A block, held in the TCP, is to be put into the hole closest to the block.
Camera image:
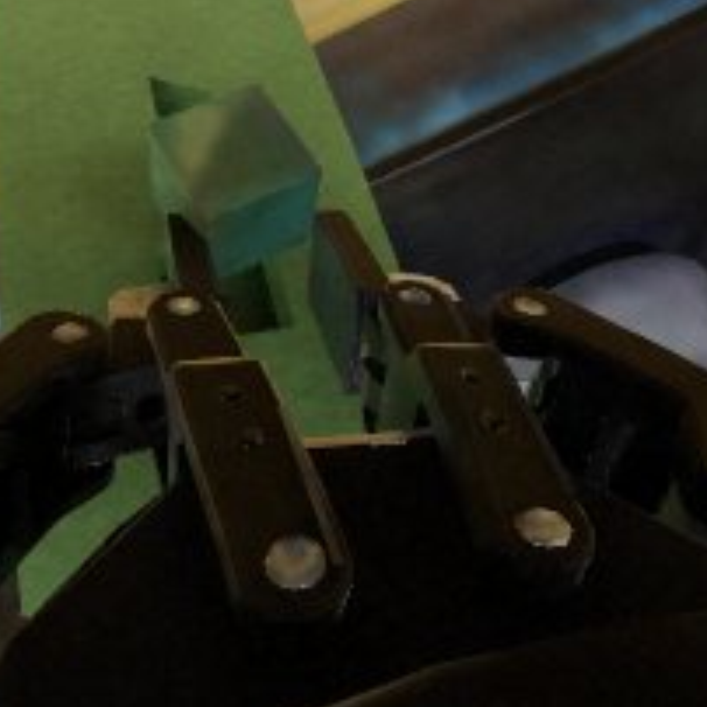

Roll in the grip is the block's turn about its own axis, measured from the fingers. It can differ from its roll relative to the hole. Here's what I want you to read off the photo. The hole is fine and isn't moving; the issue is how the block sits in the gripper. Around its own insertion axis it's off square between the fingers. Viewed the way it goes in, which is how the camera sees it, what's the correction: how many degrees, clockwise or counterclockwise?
22 degrees clockwise
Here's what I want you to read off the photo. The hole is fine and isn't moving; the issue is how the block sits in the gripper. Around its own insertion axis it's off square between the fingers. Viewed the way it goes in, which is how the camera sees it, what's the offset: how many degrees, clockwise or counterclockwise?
22 degrees counterclockwise
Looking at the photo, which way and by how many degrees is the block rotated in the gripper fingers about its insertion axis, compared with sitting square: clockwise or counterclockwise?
counterclockwise, 22°
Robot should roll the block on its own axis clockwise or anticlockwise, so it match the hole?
clockwise
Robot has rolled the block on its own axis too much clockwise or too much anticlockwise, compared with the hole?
anticlockwise
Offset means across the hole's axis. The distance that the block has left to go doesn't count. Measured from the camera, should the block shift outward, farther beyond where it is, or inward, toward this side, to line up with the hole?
Inward
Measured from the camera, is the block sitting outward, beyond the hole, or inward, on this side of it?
Outward
